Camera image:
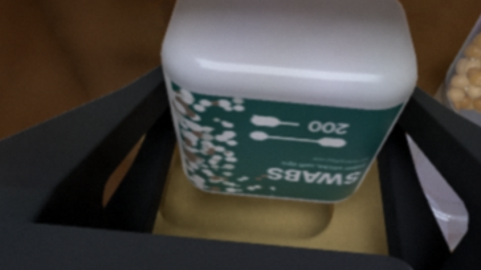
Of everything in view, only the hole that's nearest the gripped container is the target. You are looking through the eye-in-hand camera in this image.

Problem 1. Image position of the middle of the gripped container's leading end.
[273, 143]

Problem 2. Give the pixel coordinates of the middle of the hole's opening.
[247, 176]

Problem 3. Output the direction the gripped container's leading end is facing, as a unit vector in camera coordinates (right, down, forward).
[-0.07, 0.66, 0.75]

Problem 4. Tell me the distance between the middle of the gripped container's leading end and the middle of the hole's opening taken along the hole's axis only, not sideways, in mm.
11.0 mm

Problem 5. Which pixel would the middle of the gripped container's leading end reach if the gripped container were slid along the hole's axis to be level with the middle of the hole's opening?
[272, 157]

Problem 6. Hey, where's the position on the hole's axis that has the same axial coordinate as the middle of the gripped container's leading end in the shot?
[246, 163]

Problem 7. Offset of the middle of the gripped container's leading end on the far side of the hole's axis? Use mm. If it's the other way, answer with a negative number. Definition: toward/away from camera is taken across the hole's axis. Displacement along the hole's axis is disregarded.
7.6

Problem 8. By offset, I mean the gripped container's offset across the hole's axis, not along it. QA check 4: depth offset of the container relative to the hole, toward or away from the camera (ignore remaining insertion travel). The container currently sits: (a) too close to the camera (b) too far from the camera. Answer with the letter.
b

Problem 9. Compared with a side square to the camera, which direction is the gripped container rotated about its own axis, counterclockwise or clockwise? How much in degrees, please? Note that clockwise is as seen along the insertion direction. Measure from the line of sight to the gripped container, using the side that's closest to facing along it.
counterclockwise, 5 degrees

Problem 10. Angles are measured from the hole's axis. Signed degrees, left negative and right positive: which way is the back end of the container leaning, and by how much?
+3°

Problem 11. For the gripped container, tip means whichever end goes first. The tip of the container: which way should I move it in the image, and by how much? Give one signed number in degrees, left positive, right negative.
-3°
